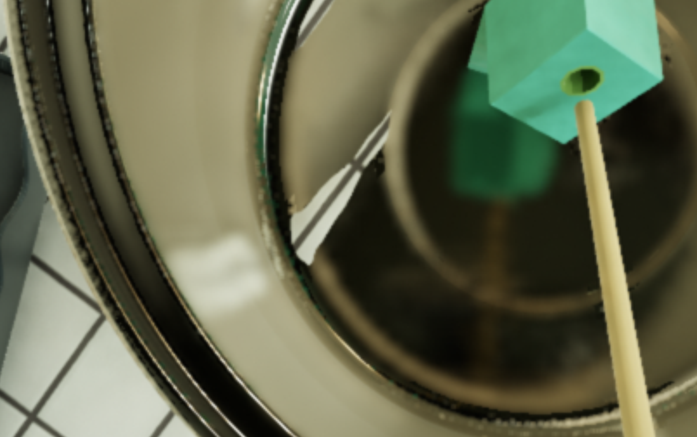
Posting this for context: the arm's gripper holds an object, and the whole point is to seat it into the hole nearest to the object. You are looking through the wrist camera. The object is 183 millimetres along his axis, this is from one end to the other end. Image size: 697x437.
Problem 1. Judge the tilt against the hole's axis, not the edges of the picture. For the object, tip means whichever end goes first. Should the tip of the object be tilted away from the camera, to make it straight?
No
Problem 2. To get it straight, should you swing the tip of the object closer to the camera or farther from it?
closer
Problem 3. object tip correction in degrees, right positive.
3
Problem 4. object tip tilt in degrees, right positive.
-3
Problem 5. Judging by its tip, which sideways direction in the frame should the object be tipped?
Right
